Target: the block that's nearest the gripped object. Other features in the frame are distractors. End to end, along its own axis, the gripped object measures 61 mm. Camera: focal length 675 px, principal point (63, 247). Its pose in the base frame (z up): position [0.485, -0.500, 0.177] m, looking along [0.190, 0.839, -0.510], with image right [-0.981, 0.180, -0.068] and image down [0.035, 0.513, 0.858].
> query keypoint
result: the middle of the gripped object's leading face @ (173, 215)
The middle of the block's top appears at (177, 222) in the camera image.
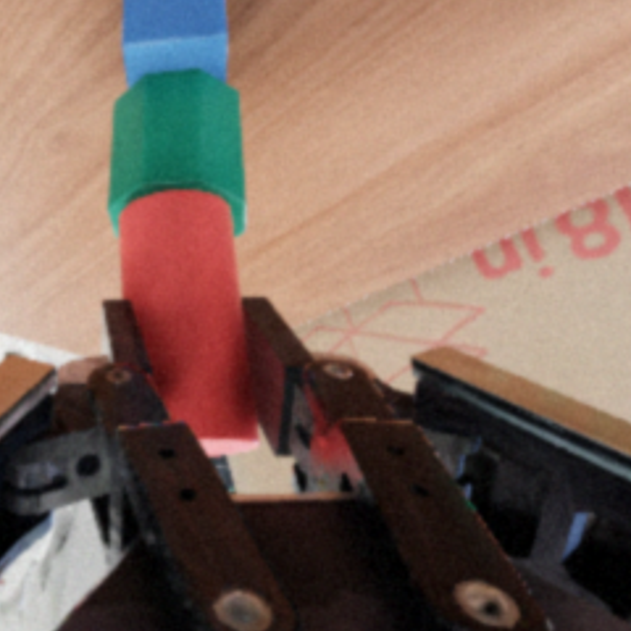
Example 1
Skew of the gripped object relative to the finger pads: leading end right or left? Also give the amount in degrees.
right, 0.5 degrees
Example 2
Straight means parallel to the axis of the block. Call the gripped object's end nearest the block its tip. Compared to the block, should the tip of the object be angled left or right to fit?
Right.
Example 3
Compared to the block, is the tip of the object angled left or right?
Left.
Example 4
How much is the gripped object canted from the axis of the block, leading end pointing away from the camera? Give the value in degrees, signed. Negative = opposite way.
-7.0
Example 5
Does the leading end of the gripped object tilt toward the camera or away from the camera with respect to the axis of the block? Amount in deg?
toward, 7.0 degrees
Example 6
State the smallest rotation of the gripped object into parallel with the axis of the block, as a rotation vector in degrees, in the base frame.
[7, 3, 0]
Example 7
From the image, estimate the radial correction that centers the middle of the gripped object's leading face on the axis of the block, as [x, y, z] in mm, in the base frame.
[-0.7, 8.4, 0.0]
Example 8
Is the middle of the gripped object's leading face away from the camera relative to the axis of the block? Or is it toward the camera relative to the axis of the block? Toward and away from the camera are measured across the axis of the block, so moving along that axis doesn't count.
toward
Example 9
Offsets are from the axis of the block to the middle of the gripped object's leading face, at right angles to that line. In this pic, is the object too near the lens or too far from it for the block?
Too near
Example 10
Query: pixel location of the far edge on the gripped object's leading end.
(174, 238)
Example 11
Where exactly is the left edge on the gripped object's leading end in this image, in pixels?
(118, 220)
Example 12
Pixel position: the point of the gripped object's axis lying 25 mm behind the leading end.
(181, 303)
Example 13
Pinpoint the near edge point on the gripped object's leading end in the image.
(173, 188)
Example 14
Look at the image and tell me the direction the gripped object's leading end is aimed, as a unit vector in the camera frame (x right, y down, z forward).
[-0.01, -0.91, 0.41]
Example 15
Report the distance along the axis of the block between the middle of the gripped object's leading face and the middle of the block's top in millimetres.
3.3 mm
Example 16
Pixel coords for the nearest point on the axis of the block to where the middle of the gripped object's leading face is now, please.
(177, 232)
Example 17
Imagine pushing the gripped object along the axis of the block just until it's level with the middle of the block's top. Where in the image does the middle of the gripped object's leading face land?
(173, 205)
